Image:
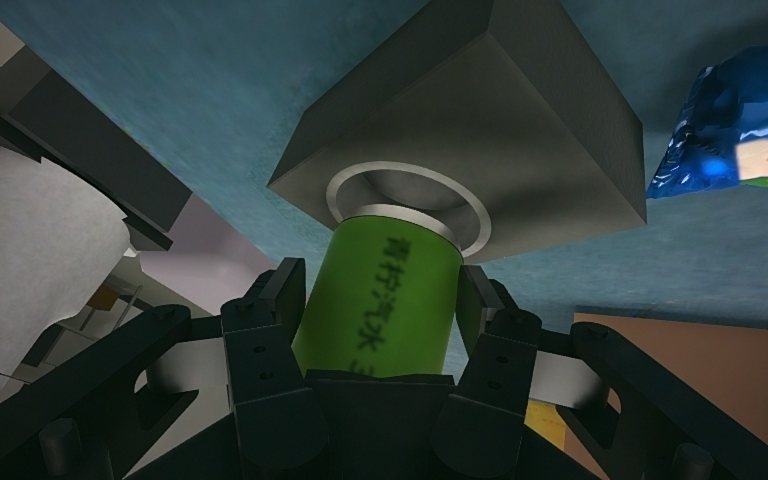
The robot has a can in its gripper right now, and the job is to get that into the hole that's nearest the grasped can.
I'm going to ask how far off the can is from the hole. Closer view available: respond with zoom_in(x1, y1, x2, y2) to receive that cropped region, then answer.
zoom_in(230, 110, 550, 430)
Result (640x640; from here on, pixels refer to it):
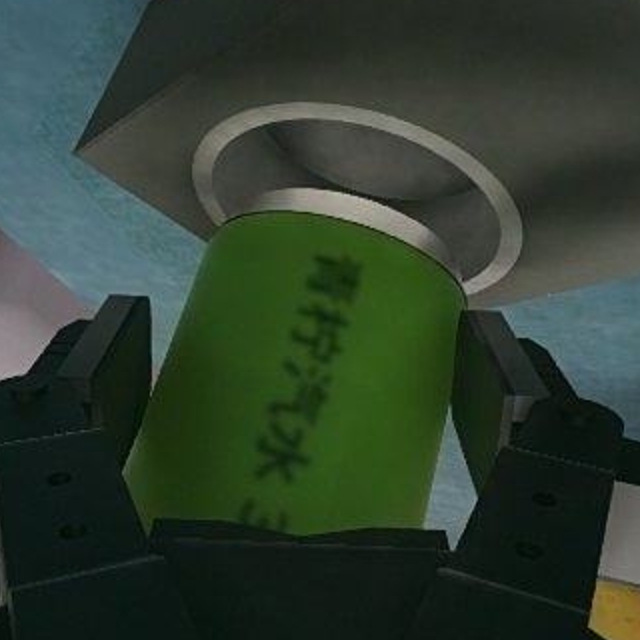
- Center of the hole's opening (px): (352, 217)
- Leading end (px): (344, 253)
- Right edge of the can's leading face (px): (458, 286)
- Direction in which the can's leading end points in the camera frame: [0.27, -0.86, 0.43]
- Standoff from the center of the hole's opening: 2 mm
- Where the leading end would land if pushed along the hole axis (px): (347, 243)

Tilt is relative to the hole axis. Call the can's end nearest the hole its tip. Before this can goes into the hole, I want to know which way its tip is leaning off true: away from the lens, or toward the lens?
Toward the lens

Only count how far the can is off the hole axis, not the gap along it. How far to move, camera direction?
10 mm toward the camera.

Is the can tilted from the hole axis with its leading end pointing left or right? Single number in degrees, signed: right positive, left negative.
0
